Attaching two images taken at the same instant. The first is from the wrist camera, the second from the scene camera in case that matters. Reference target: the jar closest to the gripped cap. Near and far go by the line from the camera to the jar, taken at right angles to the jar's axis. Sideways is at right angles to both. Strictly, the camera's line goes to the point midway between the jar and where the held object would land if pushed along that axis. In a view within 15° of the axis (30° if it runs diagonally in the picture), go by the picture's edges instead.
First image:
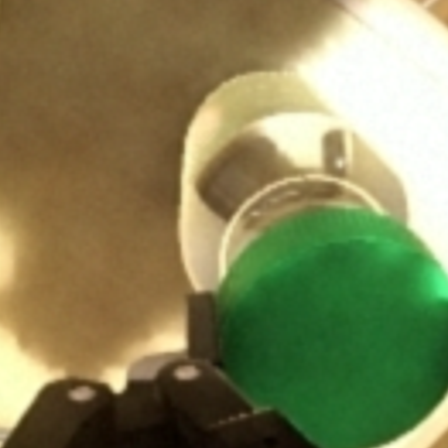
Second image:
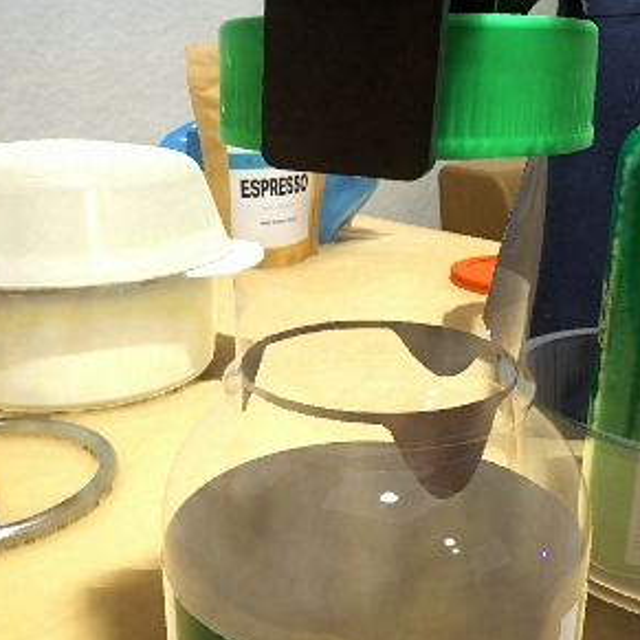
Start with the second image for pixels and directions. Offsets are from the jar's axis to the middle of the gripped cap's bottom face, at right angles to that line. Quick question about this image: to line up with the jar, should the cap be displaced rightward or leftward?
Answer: It should be displaced leftward.
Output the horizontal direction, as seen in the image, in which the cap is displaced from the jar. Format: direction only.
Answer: right
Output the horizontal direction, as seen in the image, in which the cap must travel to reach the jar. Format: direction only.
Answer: left
